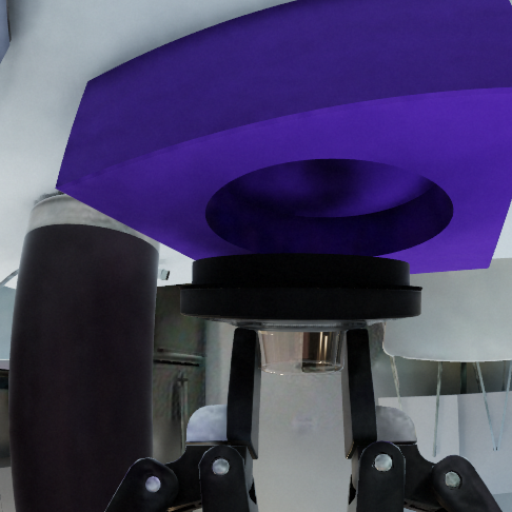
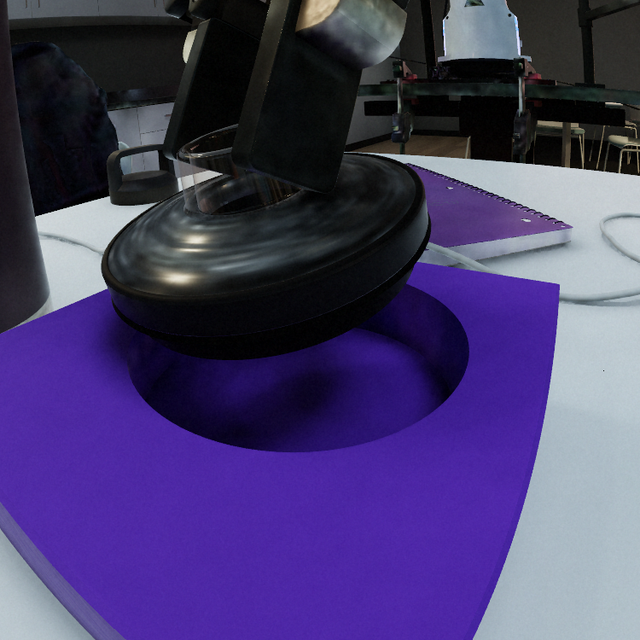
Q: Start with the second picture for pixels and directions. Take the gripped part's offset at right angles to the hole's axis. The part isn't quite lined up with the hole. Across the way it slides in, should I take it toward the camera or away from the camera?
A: toward
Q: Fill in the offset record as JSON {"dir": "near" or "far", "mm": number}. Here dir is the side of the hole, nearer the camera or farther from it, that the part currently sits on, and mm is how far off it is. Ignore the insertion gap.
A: {"dir": "far", "mm": 7.6}
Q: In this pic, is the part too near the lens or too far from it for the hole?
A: Too far
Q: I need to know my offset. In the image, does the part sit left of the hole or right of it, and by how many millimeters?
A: Left of it, 5.6 mm
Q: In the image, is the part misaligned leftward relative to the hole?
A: Yes
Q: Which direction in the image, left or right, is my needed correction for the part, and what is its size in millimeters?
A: Right, 5.6 mm
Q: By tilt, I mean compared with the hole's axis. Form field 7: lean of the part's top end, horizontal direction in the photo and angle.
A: Left, 10°
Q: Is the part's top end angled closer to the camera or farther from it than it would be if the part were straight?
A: It's angled closer to the camera.
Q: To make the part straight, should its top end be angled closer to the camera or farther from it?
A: It should be angled farther from the camera.
